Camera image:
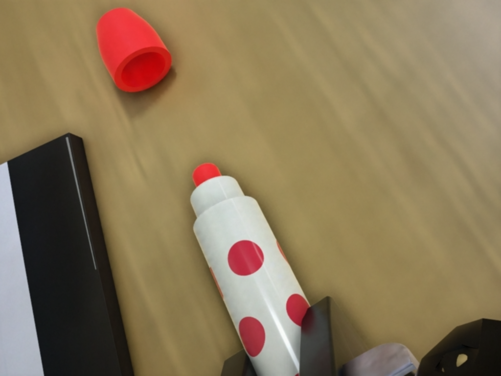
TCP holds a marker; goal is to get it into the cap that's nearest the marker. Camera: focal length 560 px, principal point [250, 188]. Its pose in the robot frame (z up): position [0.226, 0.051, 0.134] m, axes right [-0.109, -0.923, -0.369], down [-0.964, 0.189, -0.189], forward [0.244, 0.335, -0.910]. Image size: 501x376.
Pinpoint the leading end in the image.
[202, 168]
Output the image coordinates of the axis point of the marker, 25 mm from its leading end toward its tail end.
[241, 250]
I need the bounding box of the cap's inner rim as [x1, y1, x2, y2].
[121, 52, 165, 87]
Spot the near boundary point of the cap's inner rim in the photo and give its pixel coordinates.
[135, 56]
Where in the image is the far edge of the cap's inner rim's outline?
[151, 82]
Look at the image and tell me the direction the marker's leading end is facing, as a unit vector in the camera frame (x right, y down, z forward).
[-0.40, -0.78, 0.47]
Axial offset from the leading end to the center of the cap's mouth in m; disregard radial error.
0.0357 m
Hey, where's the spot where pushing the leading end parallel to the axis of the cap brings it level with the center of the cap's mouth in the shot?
[143, 69]
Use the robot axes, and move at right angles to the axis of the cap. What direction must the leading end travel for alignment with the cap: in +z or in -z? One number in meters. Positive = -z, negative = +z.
0.0002
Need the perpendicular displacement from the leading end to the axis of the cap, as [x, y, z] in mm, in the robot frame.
[0.0, 0.1, -0.2]
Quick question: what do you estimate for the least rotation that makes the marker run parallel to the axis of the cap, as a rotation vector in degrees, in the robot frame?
[3, -7, 3]
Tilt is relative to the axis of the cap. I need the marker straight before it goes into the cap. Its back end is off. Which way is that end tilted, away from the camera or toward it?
Toward the camera.
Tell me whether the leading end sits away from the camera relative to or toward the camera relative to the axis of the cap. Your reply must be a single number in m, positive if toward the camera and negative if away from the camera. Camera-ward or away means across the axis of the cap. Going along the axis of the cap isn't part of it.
0.0002
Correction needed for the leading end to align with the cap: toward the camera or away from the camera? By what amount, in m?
0.0002 m away
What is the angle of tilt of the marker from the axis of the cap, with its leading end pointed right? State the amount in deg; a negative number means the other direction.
5
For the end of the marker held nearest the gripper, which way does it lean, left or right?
left
